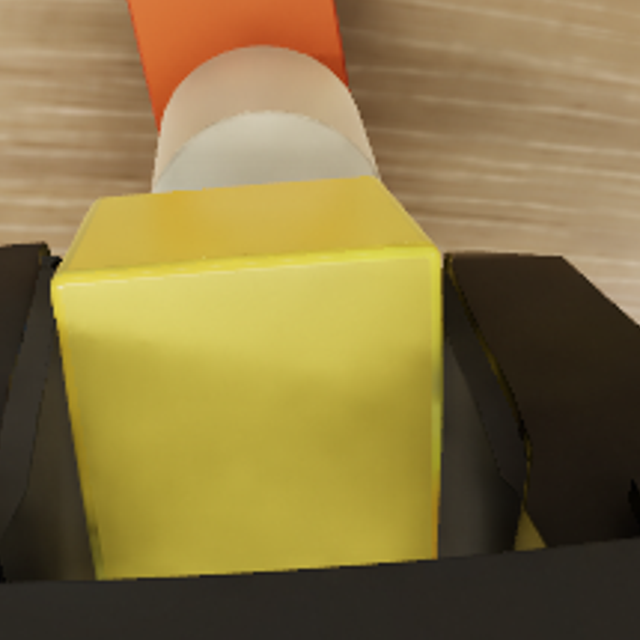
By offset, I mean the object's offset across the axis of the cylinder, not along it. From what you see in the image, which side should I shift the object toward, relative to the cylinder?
The right

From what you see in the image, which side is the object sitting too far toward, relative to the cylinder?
The left

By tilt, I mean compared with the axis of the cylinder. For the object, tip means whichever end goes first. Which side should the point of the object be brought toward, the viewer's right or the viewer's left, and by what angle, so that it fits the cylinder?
The viewer's right, 2°

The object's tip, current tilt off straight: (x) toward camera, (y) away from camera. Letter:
y
